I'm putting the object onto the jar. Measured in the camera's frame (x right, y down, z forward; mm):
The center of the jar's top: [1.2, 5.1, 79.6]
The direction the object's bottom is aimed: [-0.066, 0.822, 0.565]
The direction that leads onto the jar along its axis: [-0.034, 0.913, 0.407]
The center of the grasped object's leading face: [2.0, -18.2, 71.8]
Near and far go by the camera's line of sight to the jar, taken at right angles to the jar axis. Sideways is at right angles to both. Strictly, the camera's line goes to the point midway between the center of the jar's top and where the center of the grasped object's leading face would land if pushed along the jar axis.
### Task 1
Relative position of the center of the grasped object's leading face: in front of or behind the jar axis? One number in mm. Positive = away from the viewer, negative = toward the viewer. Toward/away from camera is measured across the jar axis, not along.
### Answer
2.4
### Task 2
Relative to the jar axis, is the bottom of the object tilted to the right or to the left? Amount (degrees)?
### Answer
left, 2°
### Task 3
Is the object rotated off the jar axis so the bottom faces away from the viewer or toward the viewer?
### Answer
away
